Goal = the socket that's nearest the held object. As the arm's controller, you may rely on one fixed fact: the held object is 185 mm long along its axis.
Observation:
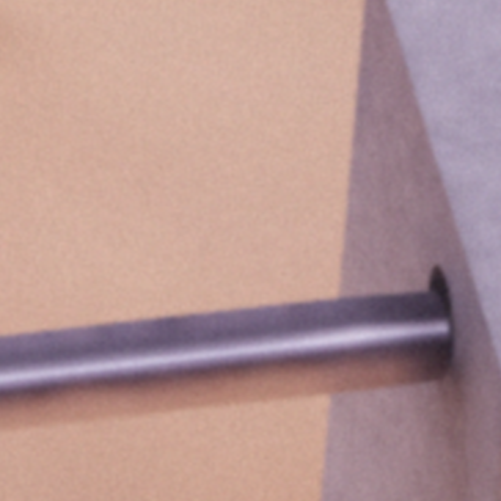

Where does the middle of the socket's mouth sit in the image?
(441, 316)

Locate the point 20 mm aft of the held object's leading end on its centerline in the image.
(210, 358)

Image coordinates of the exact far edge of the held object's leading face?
(422, 337)

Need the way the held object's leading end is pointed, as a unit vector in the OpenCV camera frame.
[0.96, -0.10, 0.26]

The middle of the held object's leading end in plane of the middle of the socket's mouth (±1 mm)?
Yes

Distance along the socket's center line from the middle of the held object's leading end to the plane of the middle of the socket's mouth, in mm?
0.7 mm

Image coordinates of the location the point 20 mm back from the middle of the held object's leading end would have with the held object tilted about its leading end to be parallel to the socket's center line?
(206, 361)

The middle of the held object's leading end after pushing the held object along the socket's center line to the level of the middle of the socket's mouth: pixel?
(444, 334)

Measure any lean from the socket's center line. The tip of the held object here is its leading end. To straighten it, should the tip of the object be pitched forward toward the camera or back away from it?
The tip should be pitched forward toward the camera.

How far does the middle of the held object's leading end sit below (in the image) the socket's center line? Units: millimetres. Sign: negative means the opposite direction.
1.6

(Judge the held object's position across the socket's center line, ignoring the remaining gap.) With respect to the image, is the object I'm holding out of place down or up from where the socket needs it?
down
